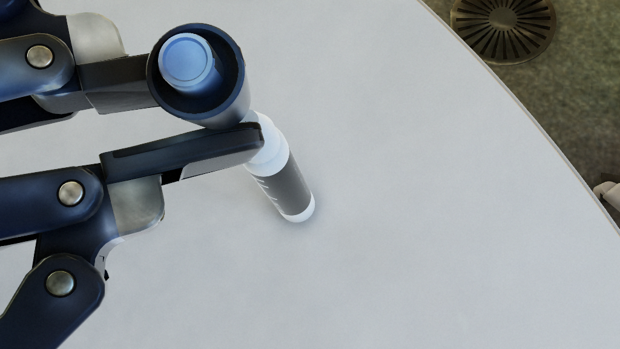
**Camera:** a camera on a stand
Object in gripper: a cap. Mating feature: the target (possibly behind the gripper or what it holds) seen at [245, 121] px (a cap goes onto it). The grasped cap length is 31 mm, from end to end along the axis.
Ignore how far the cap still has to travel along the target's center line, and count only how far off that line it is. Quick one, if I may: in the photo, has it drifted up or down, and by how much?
Down, 5.2 mm
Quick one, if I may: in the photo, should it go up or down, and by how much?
Up, 5.2 mm
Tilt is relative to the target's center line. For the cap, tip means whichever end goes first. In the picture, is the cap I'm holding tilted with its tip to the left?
Yes
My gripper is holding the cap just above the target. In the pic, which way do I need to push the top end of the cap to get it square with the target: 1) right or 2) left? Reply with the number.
2
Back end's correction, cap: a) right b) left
b
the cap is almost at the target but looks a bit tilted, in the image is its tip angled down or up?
its tip is angled up.
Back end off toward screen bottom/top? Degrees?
Toward screen bottom, 13°
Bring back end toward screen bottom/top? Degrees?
Toward screen top, 13°
